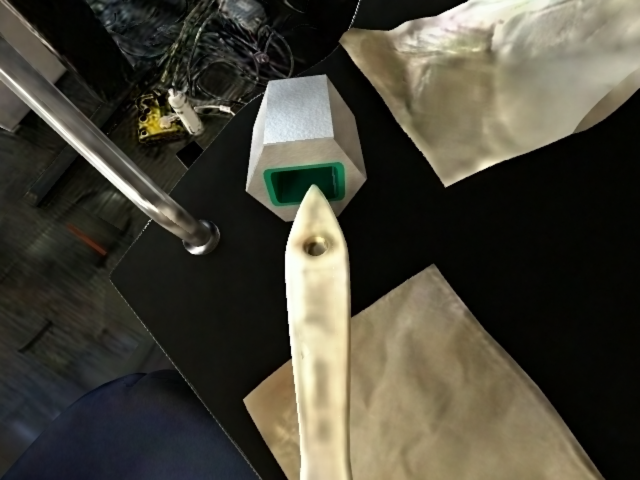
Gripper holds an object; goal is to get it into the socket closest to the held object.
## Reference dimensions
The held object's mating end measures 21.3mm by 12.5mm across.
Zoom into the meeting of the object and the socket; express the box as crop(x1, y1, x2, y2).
crop(200, 100, 470, 370)
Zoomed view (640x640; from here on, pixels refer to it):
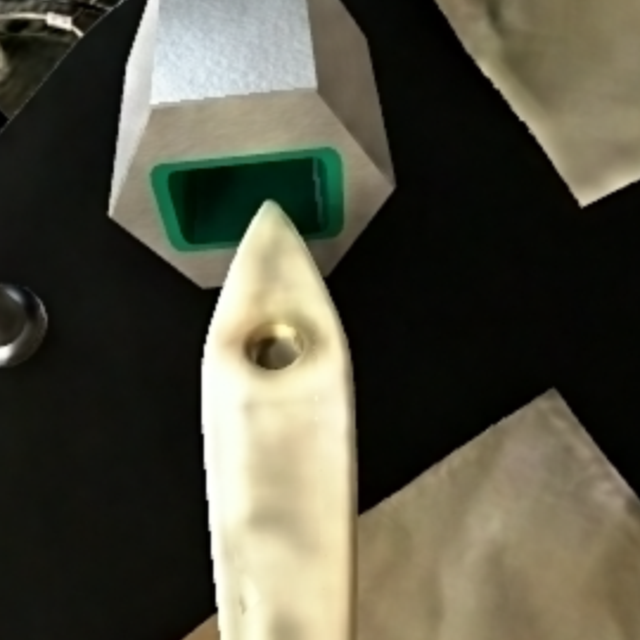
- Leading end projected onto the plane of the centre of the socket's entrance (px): x=272, y=212
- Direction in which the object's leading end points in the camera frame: [-0.05, -0.82, 0.57]
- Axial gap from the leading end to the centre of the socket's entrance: 2.4 mm
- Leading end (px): x=272, y=222
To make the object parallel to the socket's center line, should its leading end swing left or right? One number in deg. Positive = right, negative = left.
0
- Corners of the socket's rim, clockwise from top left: x=163, y=172, x=326, y=155, x=330, y=231, x=184, y=246
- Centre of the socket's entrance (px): x=251, y=203
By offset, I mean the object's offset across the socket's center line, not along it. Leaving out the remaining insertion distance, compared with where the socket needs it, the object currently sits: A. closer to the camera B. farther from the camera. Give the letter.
B
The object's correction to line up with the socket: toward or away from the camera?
Toward
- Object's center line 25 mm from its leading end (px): x=278, y=344
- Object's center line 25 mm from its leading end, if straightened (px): x=279, y=341
